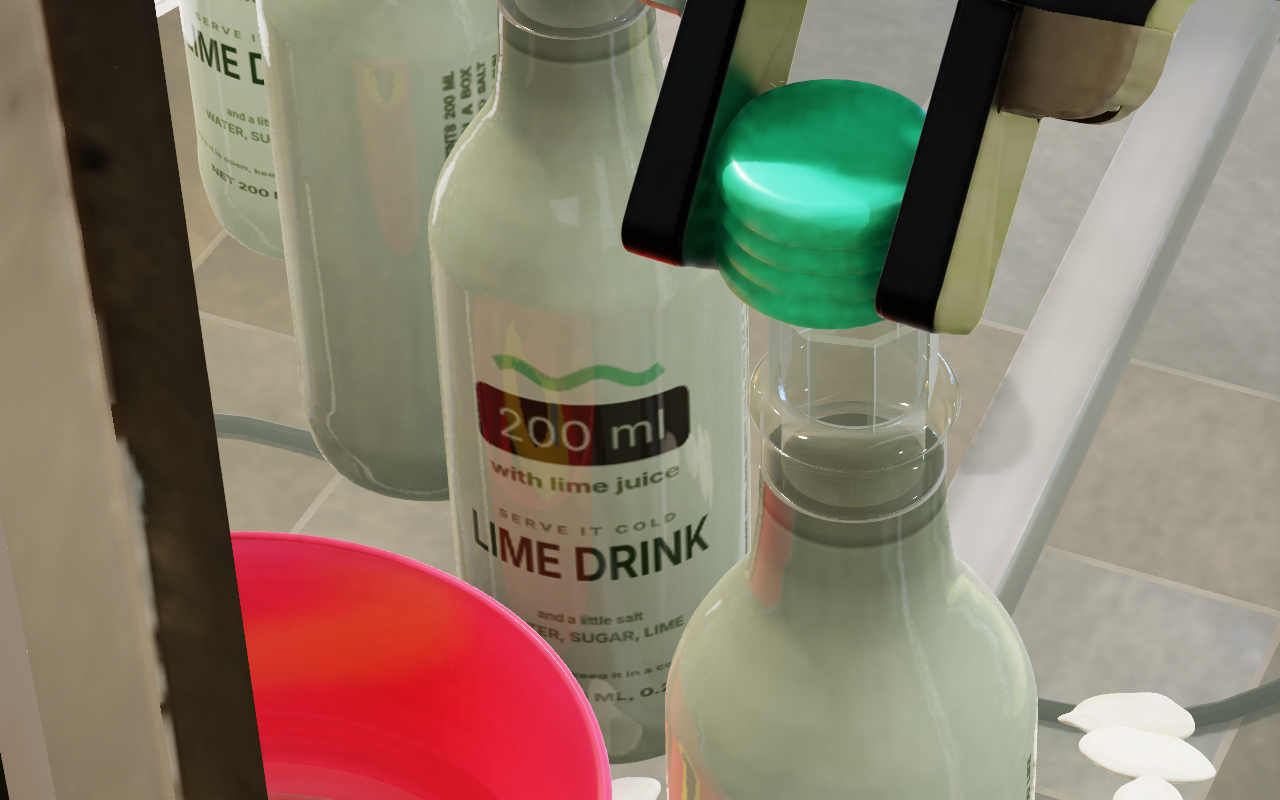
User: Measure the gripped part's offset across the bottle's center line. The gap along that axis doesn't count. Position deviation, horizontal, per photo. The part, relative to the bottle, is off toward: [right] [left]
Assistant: Left
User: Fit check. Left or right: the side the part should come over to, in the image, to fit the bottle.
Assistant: Right
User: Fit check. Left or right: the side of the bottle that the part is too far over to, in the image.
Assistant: Left
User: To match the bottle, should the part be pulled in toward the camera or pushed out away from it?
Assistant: Pushed out
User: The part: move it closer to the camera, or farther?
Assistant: Farther
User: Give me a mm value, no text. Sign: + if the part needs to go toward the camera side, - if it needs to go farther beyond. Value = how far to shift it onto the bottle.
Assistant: -10.3
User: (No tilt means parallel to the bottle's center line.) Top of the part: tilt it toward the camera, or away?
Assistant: Away
